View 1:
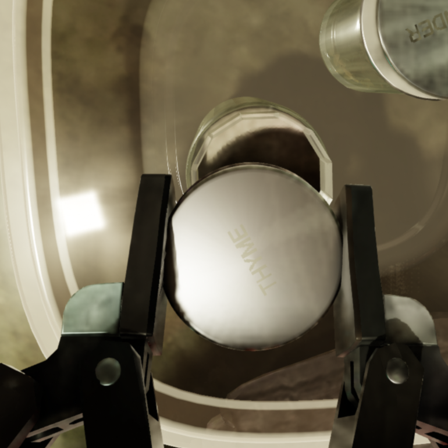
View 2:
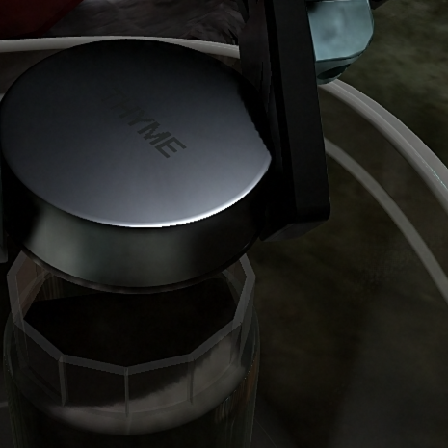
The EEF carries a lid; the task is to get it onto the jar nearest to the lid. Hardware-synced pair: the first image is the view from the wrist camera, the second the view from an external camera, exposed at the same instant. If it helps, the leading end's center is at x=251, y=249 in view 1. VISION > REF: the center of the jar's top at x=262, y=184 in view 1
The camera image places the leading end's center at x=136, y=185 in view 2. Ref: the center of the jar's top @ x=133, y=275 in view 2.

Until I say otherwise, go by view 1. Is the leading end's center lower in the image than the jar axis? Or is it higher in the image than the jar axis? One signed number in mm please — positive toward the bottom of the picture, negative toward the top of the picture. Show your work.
Leading end at x=251, y=249, jar at x=262, y=184
Gap along the axis ≈ 4.4 mm
Pushed straight on, it lands at x=250, y=244
Its miss has a component of 59.4 px toward the bottom of the picture
Scale that way ≈ 3.72 px/mm
Offset = 59.4 / 3.72 = 16.0 mm
Final answer: 16.0

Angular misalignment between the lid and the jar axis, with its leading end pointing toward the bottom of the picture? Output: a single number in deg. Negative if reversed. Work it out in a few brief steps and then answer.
Leading end at x=251, y=249
10 mm back along its center line: x=252, y=256
If it were straight, that would be at x=254, y=261
The difference has a component of 4.9 px toward the top of the picture
At about 4.02 px/mm, that's 4.9 / 4.02 = 1.2 mm
Its rear end leans asin(1.2 / 10) = 7° that way, so its leading end points toward the bottom of the picture
Final answer: 7

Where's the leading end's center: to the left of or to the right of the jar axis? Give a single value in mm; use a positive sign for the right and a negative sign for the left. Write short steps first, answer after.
Leading end at x=251, y=249, jar at x=262, y=184
Gap along the axis ≈ 4.4 mm
Pushed straight on, it lands at x=250, y=244
Its miss has a component of 12.7 px to the left
Scale that way ≈ 3.81 px/mm
Offset = 12.7 / 3.81 = 3.3 mm
Final answer: -3.3

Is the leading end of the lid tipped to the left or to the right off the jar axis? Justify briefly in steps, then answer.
Leading end at x=251, y=249
10 mm back along its center line: x=252, y=256
If it were straight, that would be at x=254, y=261
The difference has a component of 1.4 px to the left
At about 4.18 px/mm, that's 1.4 / 4.18 = 0.3 mm
Its rear end leans asin(0.3 / 10) = 2° that way, so its leading end points to the right
Final answer: Right
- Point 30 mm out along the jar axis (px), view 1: x=274, y=210
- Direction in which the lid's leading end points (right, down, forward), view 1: [-0.08, -0.05, 1.00]
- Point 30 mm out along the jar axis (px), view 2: x=130, y=118
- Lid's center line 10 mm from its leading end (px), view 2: x=139, y=142
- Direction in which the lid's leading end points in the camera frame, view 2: [-0.16, 0.71, 0.69]
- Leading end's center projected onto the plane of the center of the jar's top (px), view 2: x=136, y=205
